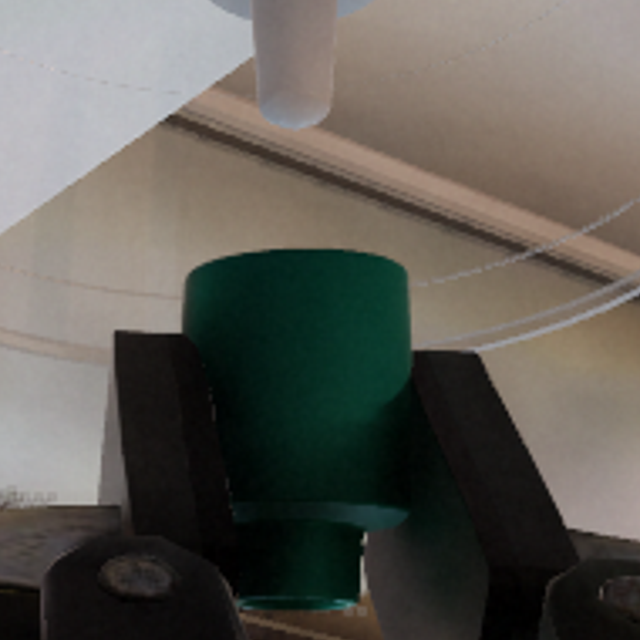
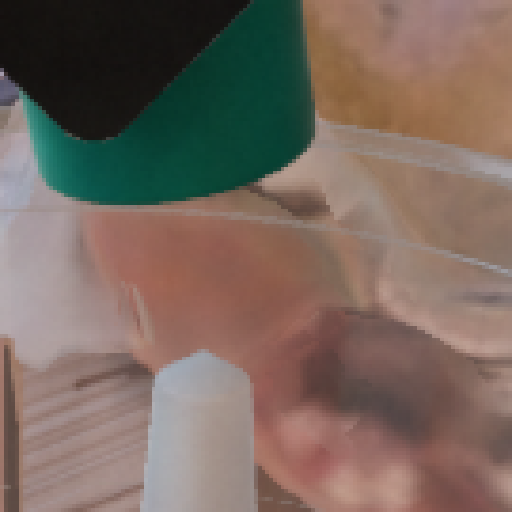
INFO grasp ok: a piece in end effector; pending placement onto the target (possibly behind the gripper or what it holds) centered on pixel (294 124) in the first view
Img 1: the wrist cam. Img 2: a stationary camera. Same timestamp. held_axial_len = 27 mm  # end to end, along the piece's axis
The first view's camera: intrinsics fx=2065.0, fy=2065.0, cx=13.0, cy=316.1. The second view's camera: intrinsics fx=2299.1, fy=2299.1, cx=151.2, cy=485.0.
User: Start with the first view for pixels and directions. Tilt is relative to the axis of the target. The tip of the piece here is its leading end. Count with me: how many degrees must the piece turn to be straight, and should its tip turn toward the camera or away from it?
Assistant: 11 degrees, away from the camera.
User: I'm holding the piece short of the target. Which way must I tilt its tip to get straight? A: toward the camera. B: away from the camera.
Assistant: B
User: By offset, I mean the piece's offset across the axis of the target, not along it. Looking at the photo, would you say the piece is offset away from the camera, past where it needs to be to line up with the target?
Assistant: Yes
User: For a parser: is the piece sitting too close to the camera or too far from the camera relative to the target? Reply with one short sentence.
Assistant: It is too far from the camera.
